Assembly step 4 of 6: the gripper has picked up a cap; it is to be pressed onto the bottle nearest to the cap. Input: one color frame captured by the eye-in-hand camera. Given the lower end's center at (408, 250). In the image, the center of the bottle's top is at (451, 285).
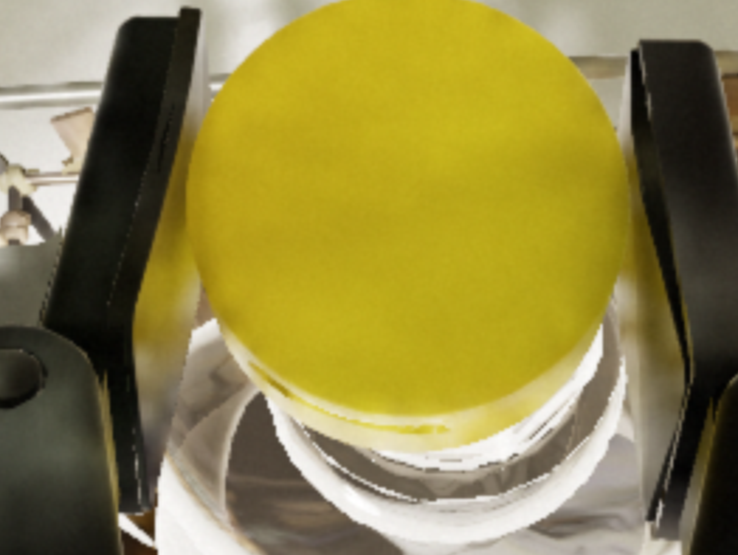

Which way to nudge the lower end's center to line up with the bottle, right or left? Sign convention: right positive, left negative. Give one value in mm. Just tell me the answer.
4
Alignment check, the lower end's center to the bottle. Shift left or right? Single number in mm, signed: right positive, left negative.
4
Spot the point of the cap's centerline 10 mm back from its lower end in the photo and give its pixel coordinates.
(408, 216)
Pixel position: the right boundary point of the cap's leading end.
(614, 249)
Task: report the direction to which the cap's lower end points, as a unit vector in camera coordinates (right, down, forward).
[0.02, 0.28, 0.96]
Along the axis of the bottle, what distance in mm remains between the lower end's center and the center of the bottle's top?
Unclear from nearly end-on: probably 1 to 20 mm. A side view would settle it.
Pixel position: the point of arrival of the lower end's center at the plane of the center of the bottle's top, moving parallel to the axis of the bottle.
(406, 284)
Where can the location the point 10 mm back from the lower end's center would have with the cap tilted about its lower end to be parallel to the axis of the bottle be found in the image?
(409, 216)
